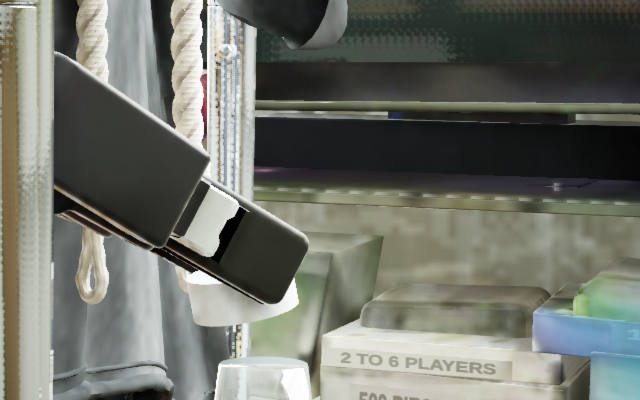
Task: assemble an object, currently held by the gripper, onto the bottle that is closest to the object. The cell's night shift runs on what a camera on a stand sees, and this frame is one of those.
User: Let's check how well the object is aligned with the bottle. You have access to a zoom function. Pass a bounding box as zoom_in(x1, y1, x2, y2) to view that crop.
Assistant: zoom_in(90, 180, 310, 400)
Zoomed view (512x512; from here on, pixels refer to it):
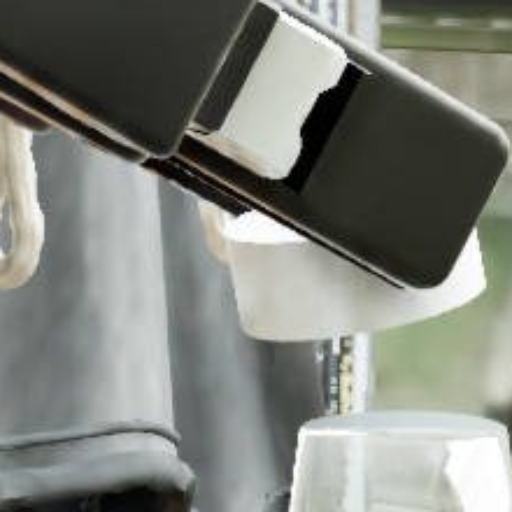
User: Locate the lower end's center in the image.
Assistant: x=363, y=305
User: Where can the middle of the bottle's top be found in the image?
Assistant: x=403, y=428
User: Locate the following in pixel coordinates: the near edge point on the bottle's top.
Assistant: x=403, y=447
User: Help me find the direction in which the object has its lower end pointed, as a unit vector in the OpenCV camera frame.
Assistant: [0.17, 0.97, 0.17]
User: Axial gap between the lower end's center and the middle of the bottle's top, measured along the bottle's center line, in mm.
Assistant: 15.3 mm
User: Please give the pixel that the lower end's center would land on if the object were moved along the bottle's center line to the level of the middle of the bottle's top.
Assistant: x=363, y=431
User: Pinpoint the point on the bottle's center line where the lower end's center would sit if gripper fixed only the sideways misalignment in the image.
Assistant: x=404, y=302
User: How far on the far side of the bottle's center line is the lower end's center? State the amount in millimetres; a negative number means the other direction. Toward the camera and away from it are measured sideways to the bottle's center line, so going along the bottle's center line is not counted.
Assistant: -2.1
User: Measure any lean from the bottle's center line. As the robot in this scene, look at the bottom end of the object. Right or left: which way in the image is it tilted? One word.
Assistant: right
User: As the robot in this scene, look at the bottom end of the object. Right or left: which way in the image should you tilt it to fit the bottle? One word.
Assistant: left
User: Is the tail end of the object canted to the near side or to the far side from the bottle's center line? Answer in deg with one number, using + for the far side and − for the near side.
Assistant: -4
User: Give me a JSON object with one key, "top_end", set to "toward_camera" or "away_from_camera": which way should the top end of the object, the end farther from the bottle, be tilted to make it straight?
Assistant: {"top_end": "away_from_camera"}
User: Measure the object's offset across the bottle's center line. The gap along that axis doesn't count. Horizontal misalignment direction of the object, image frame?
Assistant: left
